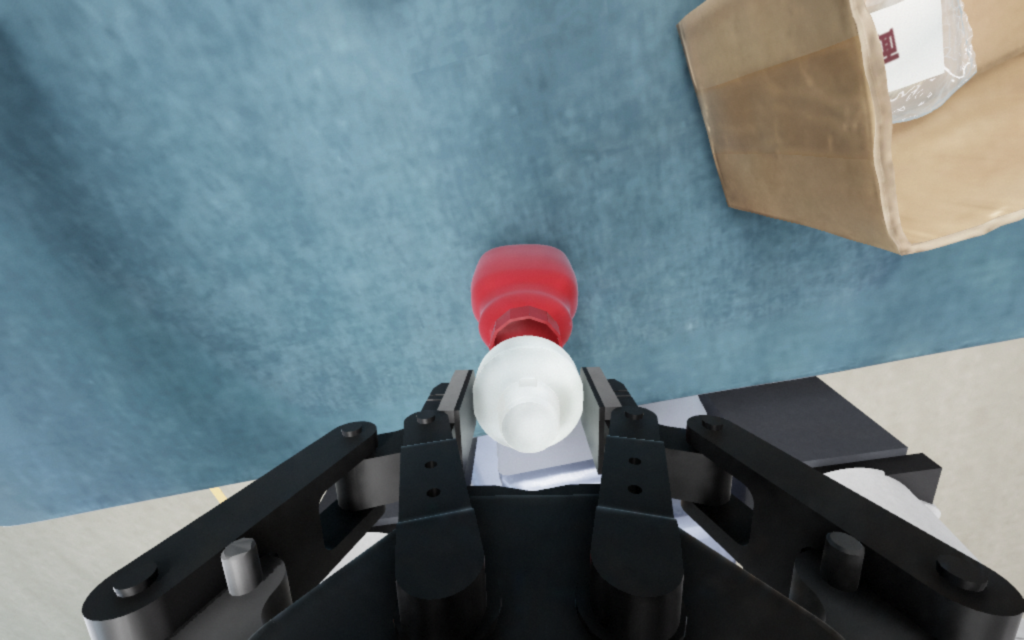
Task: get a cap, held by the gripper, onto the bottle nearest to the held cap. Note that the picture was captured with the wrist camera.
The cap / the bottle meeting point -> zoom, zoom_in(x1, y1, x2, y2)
zoom_in(400, 280, 650, 530)
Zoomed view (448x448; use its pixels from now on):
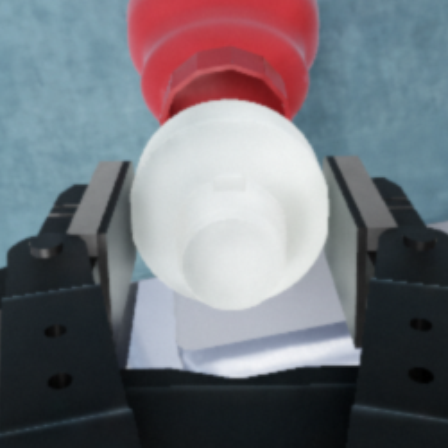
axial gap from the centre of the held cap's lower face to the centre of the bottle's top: 34.2 mm

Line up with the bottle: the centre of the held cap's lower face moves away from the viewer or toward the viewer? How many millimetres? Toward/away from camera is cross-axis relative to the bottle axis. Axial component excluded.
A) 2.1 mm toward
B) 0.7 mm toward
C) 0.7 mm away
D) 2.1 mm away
D

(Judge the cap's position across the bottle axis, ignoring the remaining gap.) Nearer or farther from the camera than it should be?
nearer
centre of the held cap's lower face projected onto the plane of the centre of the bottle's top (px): [225, 118]
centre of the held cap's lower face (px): [228, 188]
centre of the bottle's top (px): [226, 125]
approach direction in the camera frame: [0.02, -0.39, 0.92]
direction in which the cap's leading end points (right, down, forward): [0.02, -0.23, 0.97]

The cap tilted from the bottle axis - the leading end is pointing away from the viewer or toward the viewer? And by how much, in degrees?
away, 10 degrees

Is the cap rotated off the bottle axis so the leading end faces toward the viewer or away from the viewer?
away
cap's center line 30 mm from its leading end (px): [231, 250]
